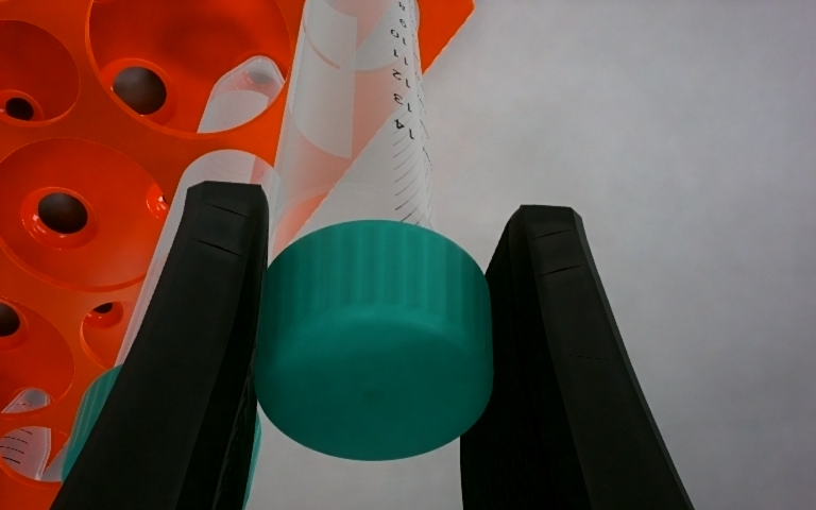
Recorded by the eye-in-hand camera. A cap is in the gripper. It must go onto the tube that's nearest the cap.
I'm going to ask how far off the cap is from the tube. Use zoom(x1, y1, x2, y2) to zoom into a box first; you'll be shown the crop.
zoom(190, 80, 590, 480)
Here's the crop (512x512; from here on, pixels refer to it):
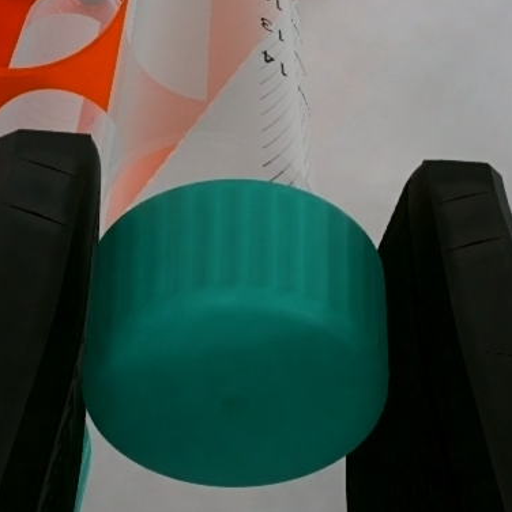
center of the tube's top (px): (205, 231)
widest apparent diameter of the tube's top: 232 px
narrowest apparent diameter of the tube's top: 190 px
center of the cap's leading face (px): (236, 288)
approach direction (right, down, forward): [-0.03, -0.56, 0.82]
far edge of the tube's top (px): (205, 323)

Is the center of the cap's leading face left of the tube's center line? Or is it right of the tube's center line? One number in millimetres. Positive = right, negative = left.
2.3

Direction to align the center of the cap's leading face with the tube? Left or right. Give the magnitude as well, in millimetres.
left, 2.3 mm
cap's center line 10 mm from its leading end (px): (235, 396)
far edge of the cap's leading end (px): (234, 383)

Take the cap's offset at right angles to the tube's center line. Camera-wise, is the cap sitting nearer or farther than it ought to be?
farther

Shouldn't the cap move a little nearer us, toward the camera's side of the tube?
Yes

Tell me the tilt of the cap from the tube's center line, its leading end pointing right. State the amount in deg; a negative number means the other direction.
0
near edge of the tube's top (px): (205, 129)
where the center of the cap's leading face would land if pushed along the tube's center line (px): (236, 264)
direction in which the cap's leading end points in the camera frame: [-0.02, -0.68, 0.73]
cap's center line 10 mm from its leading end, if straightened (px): (237, 381)

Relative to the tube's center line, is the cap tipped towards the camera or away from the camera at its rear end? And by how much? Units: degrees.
away, 8°
